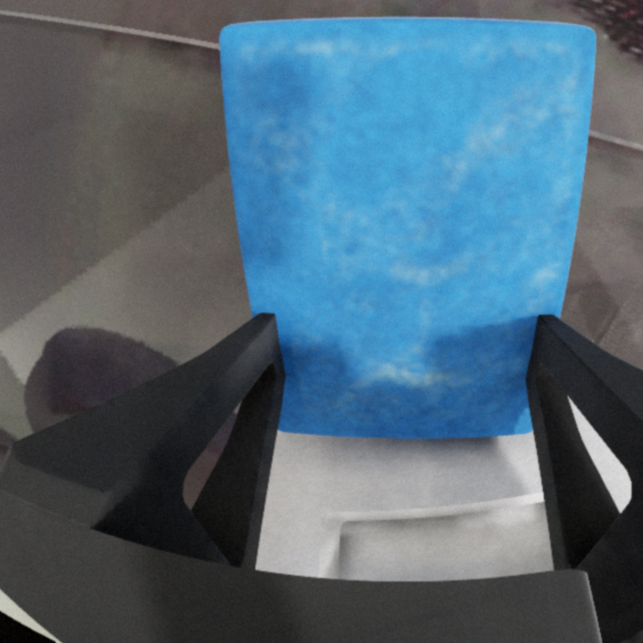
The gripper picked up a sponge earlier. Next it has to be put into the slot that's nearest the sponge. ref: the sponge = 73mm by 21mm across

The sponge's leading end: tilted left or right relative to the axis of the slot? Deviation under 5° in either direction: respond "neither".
left
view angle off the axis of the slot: 12°
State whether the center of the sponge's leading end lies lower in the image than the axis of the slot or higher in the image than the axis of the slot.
higher
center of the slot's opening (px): (451, 547)
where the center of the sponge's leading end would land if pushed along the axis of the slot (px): (414, 428)
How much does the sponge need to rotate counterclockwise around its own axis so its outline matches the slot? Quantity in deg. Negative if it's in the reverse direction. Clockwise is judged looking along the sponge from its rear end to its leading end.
-1
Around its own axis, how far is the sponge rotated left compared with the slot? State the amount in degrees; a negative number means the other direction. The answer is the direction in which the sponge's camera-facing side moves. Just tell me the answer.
-1
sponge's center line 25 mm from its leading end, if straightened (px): (379, 379)
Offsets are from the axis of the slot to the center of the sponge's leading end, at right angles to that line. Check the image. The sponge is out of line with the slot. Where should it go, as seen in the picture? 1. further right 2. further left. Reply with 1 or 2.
1
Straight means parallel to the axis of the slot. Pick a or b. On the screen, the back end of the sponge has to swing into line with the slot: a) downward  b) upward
a
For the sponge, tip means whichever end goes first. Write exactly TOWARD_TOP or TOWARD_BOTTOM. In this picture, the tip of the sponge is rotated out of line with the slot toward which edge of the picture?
TOWARD_BOTTOM
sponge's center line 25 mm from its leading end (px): (405, 353)
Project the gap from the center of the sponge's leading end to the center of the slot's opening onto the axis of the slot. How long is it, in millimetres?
Unclear from nearly end-on: about 8 to 24 mm. A side view would settle it.
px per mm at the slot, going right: 3.6
